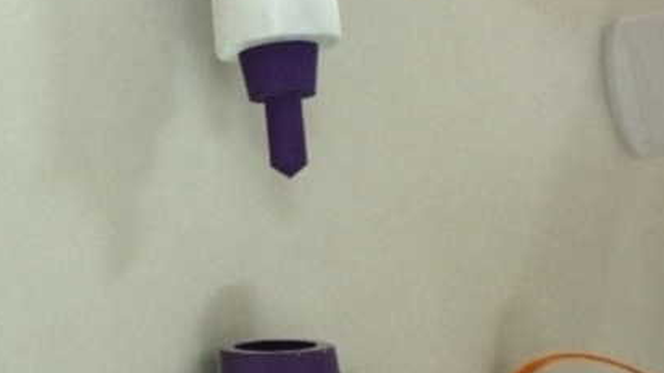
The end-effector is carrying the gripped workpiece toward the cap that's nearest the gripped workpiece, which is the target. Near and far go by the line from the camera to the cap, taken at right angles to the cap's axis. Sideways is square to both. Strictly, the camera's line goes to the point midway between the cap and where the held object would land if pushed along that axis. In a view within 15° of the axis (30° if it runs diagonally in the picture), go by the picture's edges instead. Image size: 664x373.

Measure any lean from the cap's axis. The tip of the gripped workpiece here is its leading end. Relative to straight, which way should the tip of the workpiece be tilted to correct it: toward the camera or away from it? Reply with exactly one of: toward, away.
away

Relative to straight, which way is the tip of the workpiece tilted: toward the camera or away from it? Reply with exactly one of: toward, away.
toward

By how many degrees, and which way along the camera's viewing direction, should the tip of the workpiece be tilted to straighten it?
4° away from the camera

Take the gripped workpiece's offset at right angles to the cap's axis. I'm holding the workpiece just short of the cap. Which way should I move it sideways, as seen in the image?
Left.
